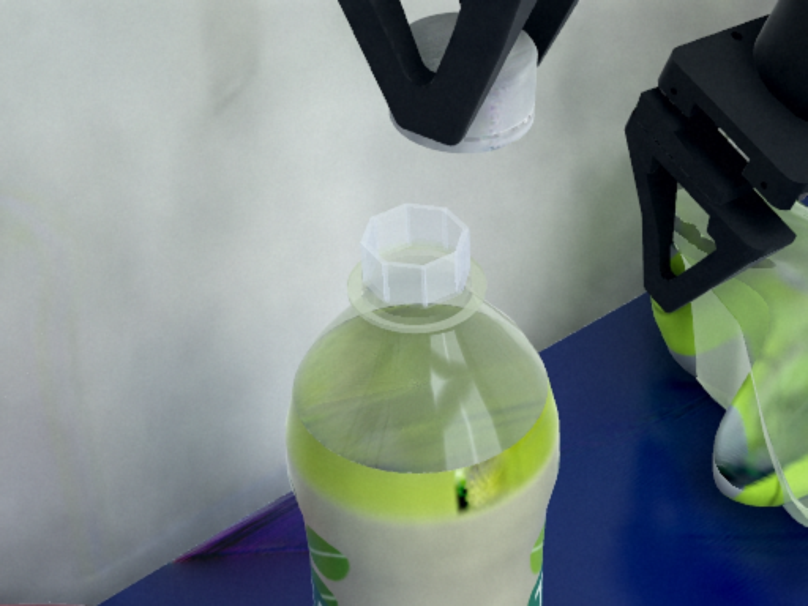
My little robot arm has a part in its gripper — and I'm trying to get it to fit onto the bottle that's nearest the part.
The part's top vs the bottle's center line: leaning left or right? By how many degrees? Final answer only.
right, 4°

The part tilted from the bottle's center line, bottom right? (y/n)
no

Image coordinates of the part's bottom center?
(461, 111)

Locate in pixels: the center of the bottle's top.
(414, 235)

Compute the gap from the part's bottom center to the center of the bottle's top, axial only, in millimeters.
34 mm

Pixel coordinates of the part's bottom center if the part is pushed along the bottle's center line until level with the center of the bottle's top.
(465, 236)

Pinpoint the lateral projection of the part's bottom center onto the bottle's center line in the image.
(407, 110)
